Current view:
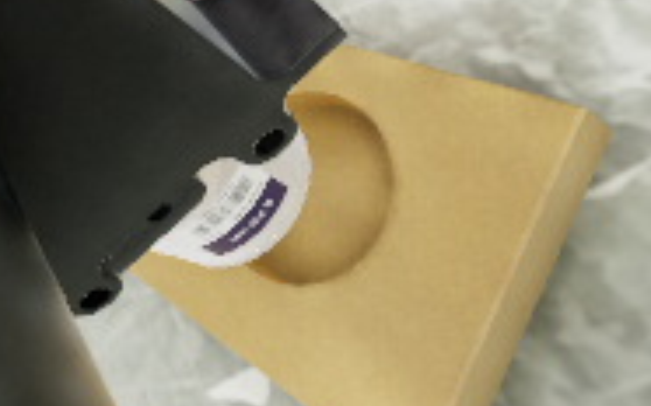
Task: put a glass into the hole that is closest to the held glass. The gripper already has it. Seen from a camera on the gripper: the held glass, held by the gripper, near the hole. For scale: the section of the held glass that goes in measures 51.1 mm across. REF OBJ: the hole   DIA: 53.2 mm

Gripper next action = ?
Tilt the glass's rear end 8° down in the image, pivoting on its leading end. Shift the glass 5.8 mm up in the image and 13.1 mm toward the camera. Then slide it straight in.
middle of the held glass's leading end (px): (229, 180)
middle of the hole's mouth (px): (297, 184)
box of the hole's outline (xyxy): [216, 91, 393, 285]
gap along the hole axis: 10.9 mm
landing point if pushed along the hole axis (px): (251, 189)
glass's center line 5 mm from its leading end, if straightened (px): (218, 176)
